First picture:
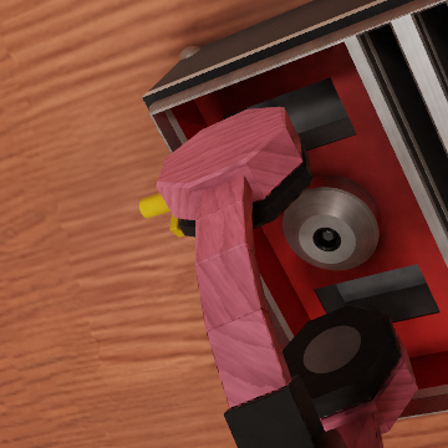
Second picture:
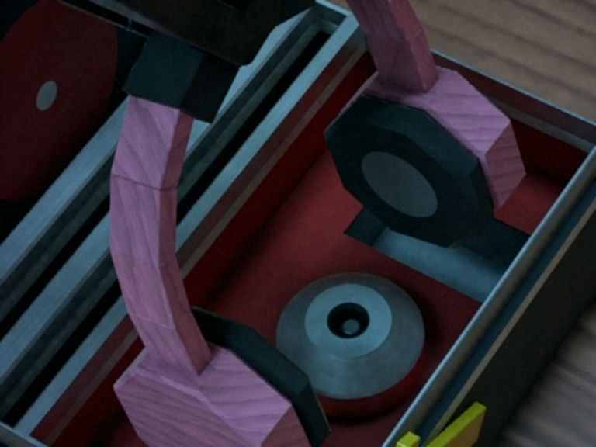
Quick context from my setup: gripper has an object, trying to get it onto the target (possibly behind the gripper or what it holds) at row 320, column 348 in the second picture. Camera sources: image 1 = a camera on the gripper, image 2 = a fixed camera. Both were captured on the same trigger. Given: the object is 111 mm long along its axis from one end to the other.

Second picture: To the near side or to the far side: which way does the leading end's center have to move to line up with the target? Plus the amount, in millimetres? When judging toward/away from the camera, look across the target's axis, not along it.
far side, 12 mm

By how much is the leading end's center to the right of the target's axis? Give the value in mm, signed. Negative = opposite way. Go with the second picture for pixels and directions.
0

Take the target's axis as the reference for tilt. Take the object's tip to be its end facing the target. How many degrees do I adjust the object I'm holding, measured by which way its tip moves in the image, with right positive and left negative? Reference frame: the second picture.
-11°

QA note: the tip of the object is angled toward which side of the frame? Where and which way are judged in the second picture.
Right

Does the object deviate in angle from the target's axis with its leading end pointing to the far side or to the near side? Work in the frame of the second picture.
near side

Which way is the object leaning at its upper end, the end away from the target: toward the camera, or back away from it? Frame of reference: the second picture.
Back away from it

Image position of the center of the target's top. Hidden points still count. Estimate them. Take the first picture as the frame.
(326, 239)

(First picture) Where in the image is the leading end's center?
(290, 243)

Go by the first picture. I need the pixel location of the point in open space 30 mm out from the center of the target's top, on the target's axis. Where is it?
(311, 289)

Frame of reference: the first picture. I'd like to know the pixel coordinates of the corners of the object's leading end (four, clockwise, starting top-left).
(196, 131), (252, 106), (375, 343), (324, 363)

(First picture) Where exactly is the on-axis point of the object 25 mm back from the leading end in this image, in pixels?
(293, 282)

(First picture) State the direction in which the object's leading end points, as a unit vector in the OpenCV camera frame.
[-0.01, -0.31, 0.95]

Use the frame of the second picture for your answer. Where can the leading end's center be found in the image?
(351, 335)

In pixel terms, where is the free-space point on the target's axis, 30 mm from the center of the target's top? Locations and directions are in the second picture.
(340, 254)

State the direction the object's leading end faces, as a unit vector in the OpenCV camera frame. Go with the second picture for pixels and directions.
[0.28, 0.68, 0.68]

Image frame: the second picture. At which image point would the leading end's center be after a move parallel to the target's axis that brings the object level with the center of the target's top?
(354, 361)

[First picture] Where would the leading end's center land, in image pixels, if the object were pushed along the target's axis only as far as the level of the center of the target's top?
(298, 224)

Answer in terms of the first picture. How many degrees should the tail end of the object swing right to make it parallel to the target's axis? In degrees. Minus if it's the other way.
-13
